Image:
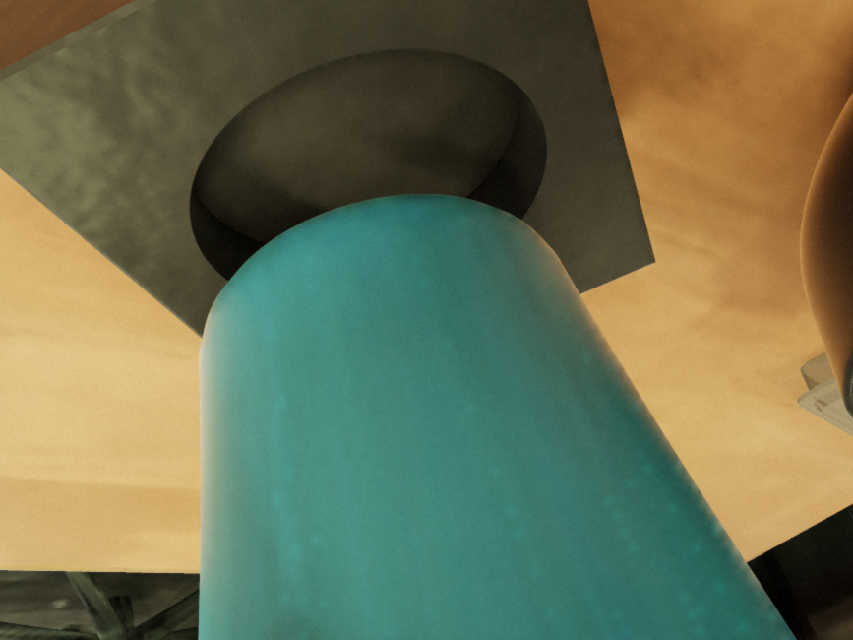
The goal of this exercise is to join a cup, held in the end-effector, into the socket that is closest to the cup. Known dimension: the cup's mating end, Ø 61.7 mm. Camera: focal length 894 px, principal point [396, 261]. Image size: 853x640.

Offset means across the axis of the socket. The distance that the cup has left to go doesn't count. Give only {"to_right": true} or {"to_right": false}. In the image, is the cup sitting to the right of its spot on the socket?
{"to_right": false}
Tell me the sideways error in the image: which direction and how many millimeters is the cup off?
Left, 4.5 mm
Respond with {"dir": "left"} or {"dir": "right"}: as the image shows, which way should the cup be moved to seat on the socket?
{"dir": "right"}
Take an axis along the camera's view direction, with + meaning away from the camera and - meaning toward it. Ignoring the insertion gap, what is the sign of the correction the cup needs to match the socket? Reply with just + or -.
-
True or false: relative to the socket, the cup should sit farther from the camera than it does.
False
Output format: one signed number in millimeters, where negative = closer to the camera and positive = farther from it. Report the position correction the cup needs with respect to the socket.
-3.9
